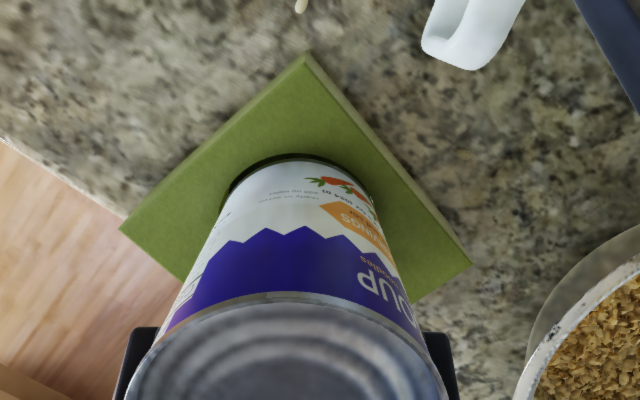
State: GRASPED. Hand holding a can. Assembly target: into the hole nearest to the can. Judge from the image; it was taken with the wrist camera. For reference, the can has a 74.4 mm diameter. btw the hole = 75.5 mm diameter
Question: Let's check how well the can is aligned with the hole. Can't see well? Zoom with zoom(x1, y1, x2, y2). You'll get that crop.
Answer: zoom(150, 20, 530, 400)
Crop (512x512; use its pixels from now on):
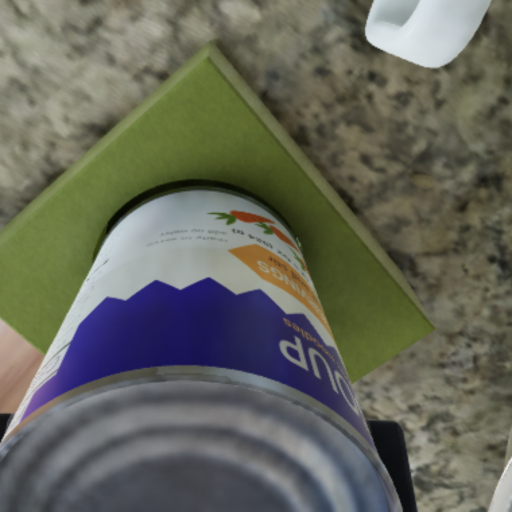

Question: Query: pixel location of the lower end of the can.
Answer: [201, 291]

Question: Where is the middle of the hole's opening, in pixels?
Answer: [198, 281]

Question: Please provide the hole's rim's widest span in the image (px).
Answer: 215 px

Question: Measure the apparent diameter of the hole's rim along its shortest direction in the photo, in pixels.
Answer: 189 px

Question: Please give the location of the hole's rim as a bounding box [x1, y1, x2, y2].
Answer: [90, 179, 305, 369]

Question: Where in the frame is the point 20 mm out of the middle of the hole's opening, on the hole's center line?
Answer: [196, 311]

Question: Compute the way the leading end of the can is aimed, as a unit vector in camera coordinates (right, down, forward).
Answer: [-0.02, -0.34, 0.94]

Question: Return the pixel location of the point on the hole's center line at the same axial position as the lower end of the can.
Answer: [198, 289]

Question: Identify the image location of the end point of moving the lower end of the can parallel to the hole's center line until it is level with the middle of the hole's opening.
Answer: [201, 283]

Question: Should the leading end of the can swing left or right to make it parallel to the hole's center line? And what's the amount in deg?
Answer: 0°

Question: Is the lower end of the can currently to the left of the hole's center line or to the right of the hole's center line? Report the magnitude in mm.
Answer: right, 1 mm

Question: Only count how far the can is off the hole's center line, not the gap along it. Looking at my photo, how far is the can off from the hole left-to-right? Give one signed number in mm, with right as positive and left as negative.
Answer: +1 mm

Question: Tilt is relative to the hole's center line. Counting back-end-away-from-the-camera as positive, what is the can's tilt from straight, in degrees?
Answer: -5 degrees

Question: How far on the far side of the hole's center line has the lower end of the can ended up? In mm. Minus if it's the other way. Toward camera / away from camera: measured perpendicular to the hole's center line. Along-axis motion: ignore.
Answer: 1

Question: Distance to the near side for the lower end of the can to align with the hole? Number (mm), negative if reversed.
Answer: 1
